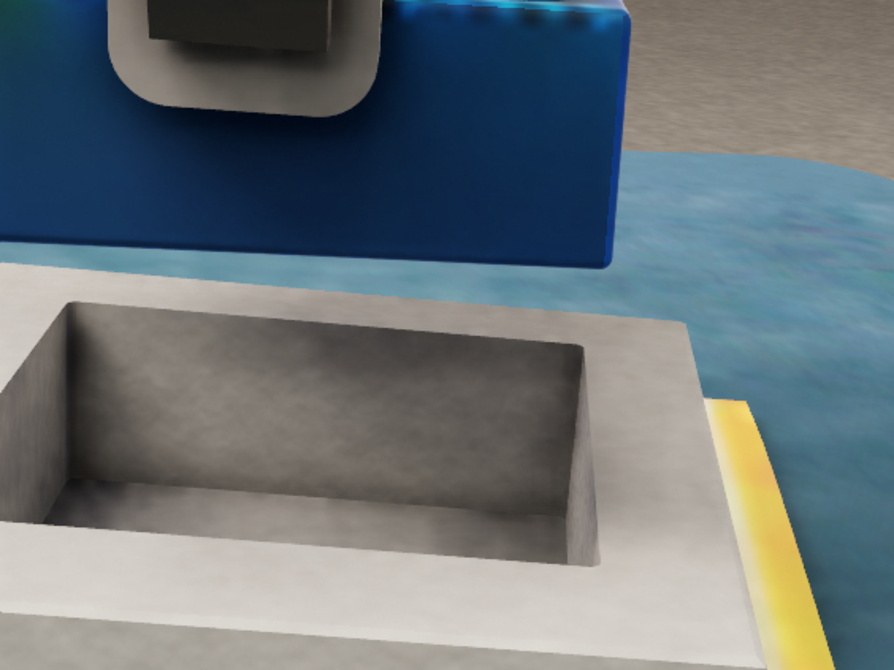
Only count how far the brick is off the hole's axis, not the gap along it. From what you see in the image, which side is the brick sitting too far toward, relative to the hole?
The left
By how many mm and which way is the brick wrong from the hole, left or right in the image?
2.7 mm left
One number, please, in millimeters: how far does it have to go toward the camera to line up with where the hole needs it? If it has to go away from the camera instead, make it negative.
-2.5 mm
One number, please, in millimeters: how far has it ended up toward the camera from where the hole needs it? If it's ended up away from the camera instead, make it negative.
+2.5 mm
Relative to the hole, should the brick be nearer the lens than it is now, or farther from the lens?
Farther
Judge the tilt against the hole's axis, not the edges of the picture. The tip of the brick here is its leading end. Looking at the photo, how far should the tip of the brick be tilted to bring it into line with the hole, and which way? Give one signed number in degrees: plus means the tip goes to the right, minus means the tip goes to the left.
-2°
